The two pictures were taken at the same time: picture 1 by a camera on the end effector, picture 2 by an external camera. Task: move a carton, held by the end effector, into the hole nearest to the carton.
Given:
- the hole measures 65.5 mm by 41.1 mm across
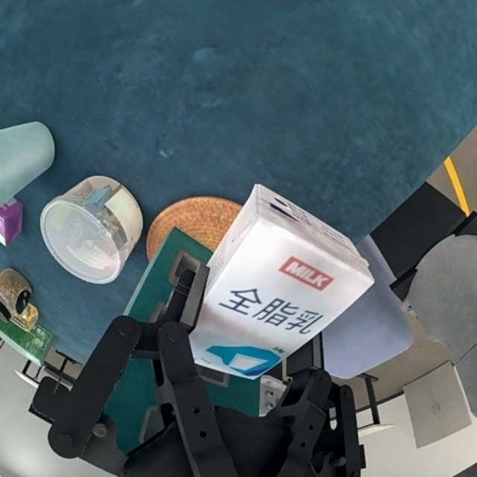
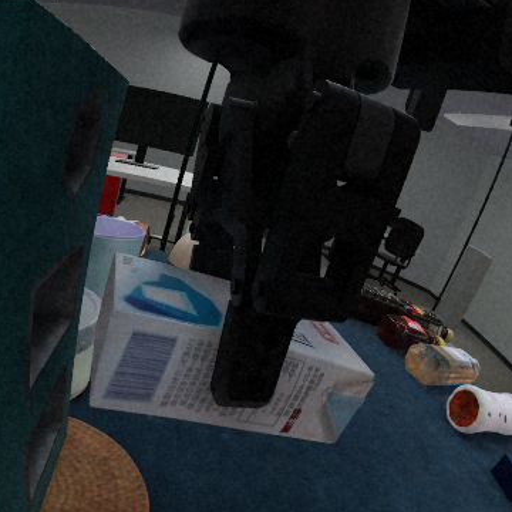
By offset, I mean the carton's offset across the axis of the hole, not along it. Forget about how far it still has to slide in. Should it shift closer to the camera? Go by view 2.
No

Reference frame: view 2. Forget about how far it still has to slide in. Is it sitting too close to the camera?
Yes

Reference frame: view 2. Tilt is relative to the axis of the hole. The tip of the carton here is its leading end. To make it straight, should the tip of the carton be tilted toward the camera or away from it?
The tip should be tilted 11° away from the camera.

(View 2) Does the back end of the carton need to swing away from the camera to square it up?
No

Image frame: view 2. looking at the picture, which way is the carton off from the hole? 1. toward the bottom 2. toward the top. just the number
1

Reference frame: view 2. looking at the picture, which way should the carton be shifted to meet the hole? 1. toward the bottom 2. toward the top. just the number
2

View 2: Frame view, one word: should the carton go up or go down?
up
